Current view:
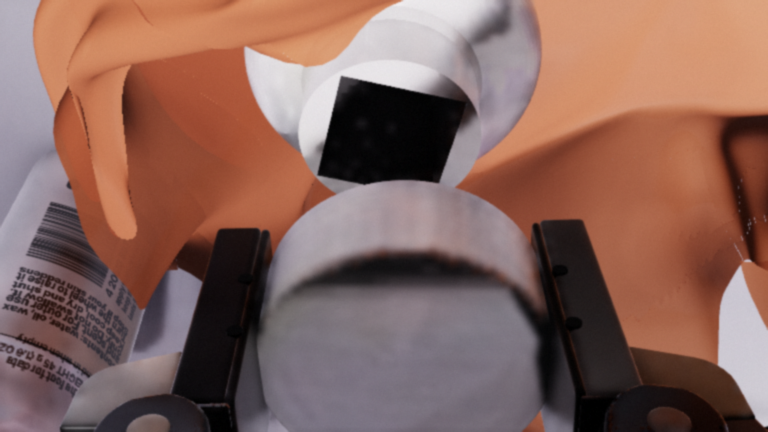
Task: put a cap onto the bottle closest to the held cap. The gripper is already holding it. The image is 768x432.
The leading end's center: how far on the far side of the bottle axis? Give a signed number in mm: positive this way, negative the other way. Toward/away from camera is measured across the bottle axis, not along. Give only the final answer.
3.0

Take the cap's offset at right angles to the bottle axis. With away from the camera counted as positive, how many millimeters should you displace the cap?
-3.0 mm

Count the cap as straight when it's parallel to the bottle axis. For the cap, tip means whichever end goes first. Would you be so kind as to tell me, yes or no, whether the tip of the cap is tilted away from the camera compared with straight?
Yes

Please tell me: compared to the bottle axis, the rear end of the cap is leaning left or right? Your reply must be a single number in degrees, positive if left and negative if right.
-1

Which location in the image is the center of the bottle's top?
(389, 138)

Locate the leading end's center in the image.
(404, 297)

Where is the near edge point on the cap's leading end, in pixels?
(407, 180)

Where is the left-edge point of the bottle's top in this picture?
(297, 136)

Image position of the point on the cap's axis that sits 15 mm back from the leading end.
(404, 370)

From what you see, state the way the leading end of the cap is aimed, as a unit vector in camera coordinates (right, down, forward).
[0.02, -0.56, 0.83]

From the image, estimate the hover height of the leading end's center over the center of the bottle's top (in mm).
33.8 mm

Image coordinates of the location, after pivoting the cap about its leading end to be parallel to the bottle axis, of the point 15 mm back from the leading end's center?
(403, 380)

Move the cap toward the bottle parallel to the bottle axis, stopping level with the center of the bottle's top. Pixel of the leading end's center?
(406, 153)
